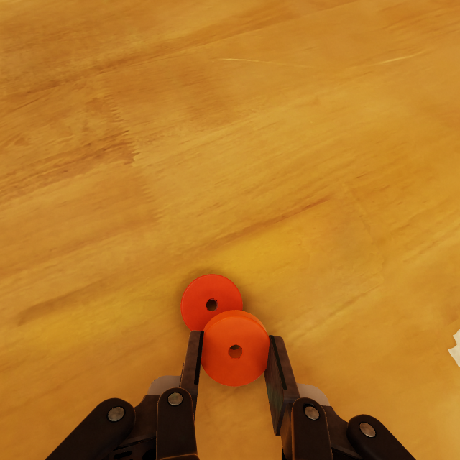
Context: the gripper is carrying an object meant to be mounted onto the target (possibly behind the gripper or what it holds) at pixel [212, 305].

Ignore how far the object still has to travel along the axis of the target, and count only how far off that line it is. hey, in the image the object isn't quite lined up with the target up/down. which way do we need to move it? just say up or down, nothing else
up
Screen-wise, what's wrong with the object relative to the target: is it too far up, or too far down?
It's too far down on the screen.
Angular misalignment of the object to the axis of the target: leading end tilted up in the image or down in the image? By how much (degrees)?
up, 19°
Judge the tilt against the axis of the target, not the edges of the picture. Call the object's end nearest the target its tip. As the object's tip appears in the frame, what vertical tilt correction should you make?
Tip tilted down
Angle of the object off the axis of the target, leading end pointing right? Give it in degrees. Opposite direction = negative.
5
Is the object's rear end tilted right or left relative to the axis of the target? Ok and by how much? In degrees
left, 5°
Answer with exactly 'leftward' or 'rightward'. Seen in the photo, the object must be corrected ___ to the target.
leftward
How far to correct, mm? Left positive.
11 mm
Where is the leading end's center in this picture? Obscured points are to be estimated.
(234, 343)
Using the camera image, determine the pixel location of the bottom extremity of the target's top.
(211, 339)
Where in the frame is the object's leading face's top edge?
(234, 309)
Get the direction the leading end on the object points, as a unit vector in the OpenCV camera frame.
[-0.05, -0.05, 1.00]
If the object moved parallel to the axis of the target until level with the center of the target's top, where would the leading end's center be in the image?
(231, 340)
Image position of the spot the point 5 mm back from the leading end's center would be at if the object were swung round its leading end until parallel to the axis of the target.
(235, 344)
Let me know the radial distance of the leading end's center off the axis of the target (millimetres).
23 mm
